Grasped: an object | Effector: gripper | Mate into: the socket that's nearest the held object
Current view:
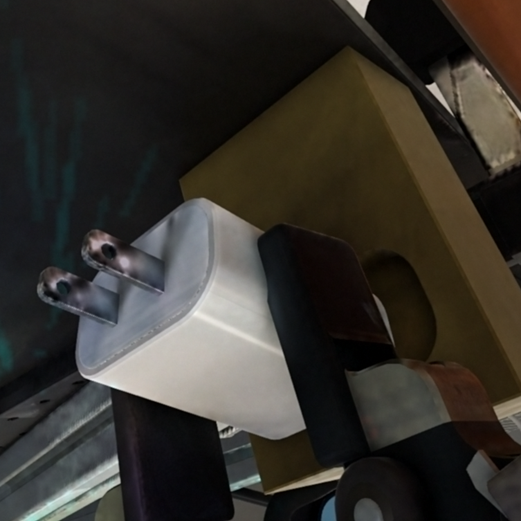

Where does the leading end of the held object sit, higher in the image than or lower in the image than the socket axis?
lower
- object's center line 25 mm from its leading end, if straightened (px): [239, 363]
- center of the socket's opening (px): [344, 330]

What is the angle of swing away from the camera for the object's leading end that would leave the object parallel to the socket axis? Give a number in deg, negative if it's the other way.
8

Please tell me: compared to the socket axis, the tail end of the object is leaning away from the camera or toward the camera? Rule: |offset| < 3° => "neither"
away
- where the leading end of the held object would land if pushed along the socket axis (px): [347, 366]
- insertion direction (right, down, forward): [0.67, 0.23, 0.70]
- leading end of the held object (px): [317, 365]
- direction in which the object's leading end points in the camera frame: [0.73, 0.45, 0.51]
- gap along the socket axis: 11.7 mm
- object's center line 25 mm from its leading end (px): [231, 327]

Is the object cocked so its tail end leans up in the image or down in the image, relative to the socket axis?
up

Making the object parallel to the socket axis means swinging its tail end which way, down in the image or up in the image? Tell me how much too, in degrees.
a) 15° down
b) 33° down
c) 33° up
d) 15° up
a
